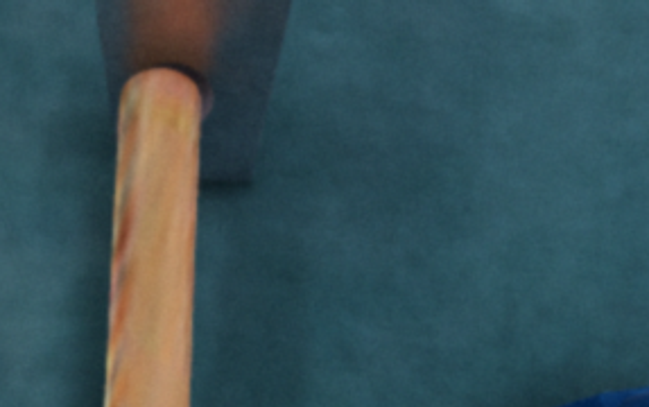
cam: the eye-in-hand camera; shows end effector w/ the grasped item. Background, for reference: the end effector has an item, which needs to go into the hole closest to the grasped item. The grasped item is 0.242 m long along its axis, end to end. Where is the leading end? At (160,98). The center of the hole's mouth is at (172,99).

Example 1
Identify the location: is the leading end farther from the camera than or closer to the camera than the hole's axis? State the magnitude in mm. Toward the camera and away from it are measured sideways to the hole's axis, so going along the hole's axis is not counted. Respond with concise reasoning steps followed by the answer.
Leading end at (160,98), hole at (172,99)
Gap along the axis ≈ 6.1 mm
Pushed straight in, it lands at (161,81)
Its miss has a component of 16.5 px closer to the camera
Scale that way ≈ 2.51 px/mm
Offset = 16.5 / 2.51 = 6.6 mm
So: closer, 6.6 mm
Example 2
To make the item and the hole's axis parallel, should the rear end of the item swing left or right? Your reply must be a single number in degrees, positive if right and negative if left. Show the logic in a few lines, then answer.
Leading end at (160,98)
50 mm back along its center line: (154,246)
If it were straight, that would be at (144,239)
The difference has a component of 10.5 px right
At about 3.18 px/mm, that's 10.5 / 3.18 = 3.3 mm
Its rear end leans asin(3.3 / 50) = 4° that way, so its leading end points left
So: -4
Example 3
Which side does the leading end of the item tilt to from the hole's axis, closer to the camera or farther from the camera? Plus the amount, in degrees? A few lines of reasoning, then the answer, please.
If it were straight, the item would be seen about 47° from end-on
It's seen about 51° from end-on
Its rear end leans 51 - 47 = 4° farther from the camera, so its leading end points closer to the camera
So: closer, 4 degrees
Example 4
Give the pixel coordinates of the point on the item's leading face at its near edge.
(163,65)
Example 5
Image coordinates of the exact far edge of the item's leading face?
(157,125)
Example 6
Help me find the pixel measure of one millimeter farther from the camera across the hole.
2.4
